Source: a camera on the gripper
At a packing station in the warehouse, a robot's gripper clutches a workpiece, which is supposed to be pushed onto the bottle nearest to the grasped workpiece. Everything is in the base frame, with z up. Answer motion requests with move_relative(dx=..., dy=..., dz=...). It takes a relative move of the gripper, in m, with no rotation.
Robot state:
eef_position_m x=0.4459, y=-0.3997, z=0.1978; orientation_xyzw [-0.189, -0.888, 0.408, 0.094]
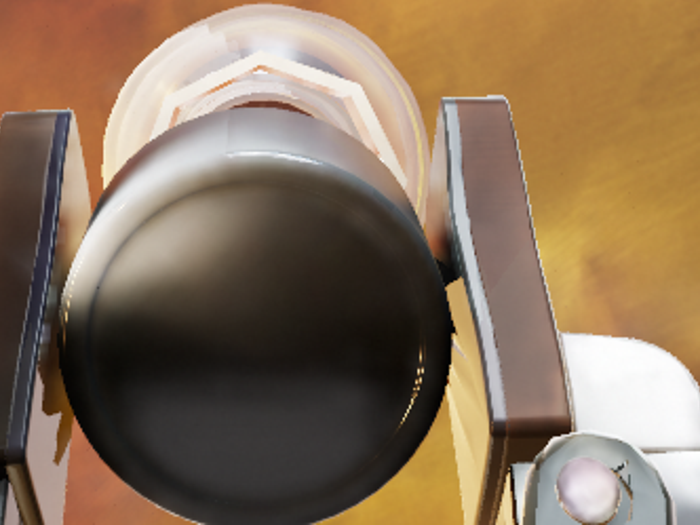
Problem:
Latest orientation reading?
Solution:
[-0.189, -0.888, 0.408, 0.094]
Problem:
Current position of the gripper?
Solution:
x=0.4459, y=-0.3997, z=0.1978
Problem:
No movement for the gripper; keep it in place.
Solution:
move_relative(dx=0.0000, dy=0.0000, dz=0.0000)
